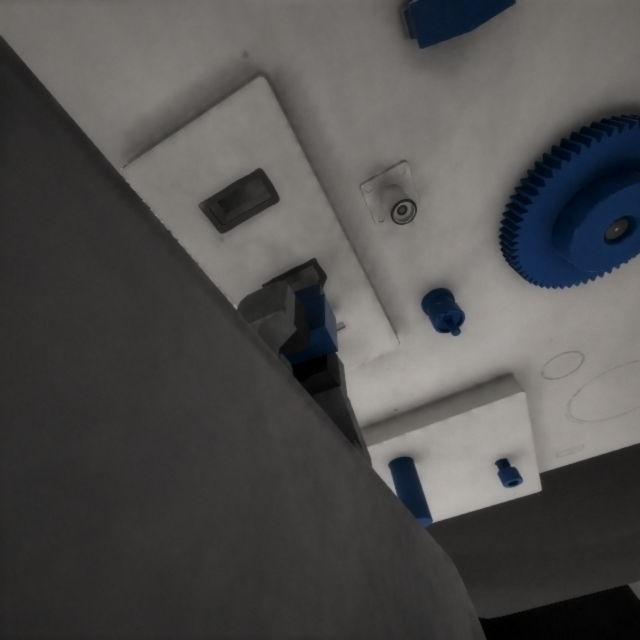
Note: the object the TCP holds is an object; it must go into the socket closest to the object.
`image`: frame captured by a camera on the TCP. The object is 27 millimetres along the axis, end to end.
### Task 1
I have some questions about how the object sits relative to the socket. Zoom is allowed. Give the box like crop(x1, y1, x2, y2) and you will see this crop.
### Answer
crop(250, 220, 370, 340)
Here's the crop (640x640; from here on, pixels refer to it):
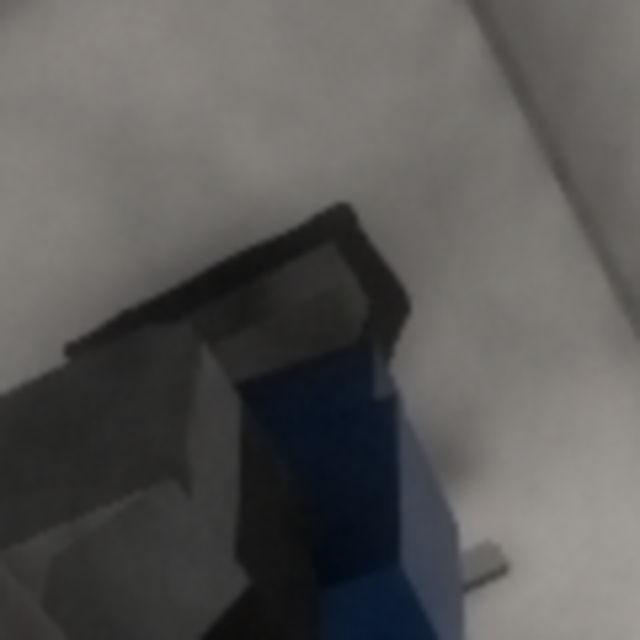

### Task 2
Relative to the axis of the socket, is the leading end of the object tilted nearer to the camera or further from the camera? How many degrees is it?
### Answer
Nearer, 1 degree

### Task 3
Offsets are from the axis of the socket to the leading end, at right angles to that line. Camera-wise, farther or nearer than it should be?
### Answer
Farther

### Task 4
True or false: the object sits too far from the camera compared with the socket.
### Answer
True

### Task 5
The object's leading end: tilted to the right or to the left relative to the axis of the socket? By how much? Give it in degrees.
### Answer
Right, 5 degrees

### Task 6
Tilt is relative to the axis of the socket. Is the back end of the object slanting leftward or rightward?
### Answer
It slants leftward.

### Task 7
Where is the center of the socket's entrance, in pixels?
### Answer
(251, 349)

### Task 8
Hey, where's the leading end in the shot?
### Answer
(283, 415)

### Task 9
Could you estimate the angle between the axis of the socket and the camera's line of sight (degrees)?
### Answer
33 degrees

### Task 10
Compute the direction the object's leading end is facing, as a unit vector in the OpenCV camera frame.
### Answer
[-0.02, -0.65, 0.76]

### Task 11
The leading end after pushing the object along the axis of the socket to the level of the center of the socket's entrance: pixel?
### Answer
(279, 378)

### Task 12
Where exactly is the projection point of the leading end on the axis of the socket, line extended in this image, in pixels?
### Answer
(255, 386)
